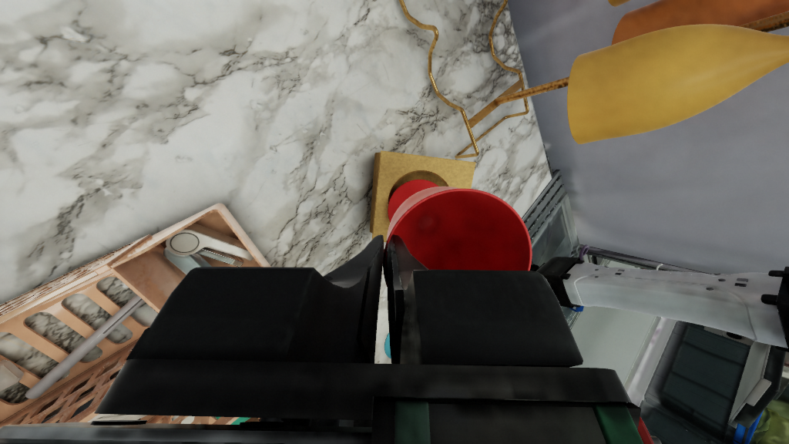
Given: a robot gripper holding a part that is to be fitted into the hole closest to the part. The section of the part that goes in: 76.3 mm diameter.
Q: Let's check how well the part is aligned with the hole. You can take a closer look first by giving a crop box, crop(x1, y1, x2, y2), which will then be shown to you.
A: crop(300, 120, 470, 290)
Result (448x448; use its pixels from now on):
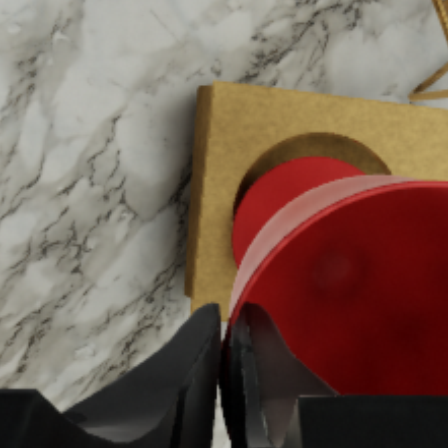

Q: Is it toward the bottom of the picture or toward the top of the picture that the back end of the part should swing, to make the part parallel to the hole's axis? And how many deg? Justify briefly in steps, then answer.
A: Leading end at [312, 238]
50 mm back along its center line: [330, 262]
If it were straight, that would be at [329, 261]
The difference has a component of 0.1 px toward the bottom of the picture
At about 2.5 px/mm, that's 0.1 / 2.5 = 0.0 mm
Its back end leans asin(0.0 / 50) = 0° that way
=> 0°

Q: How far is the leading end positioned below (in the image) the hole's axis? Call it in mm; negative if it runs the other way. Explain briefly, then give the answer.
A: Leading end at [312, 238], hole at [317, 220]
Gap along the axis ≈ 3.3 mm
Pushed straight in, it lands at [312, 237]
Its miss has a component of 17.5 px toward the bottom of the picture
Scale that way ≈ 2.09 px/mm
Offset = 17.5 / 2.09 = 8.4 mm
=> 8.4
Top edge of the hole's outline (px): [319, 132]
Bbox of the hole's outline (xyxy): [232, 132, 402, 302]
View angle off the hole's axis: 12°
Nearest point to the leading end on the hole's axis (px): [318, 221]
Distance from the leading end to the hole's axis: 8.7 mm
